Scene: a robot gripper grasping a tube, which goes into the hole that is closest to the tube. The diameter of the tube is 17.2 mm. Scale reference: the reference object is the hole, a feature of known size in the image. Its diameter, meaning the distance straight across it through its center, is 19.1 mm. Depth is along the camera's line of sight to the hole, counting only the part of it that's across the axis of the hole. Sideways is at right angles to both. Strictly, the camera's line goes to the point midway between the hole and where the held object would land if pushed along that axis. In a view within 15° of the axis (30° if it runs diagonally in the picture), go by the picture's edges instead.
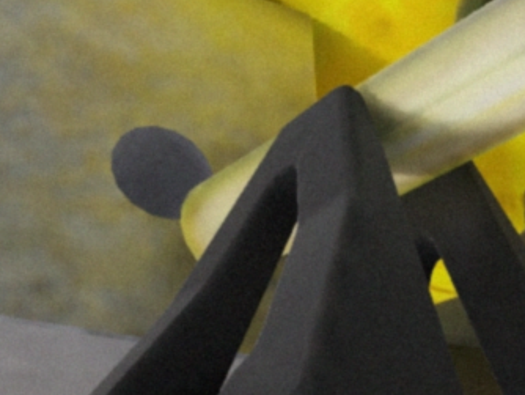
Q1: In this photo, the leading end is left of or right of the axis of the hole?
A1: Right

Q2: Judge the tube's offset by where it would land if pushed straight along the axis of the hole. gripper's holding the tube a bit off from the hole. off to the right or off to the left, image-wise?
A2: to the right

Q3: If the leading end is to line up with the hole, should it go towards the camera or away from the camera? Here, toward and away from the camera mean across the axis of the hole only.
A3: Away

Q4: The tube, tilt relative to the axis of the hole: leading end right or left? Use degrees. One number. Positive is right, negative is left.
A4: -13

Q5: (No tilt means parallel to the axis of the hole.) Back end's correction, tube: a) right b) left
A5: b
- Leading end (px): (220, 229)
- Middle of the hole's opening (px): (163, 171)
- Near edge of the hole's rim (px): (134, 205)
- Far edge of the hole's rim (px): (191, 140)
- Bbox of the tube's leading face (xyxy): [178, 183, 260, 277]
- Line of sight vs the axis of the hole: 39°
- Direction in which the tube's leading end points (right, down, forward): [-0.68, 0.38, 0.62]
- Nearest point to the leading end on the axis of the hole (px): (172, 159)
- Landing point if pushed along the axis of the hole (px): (211, 240)
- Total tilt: 13°
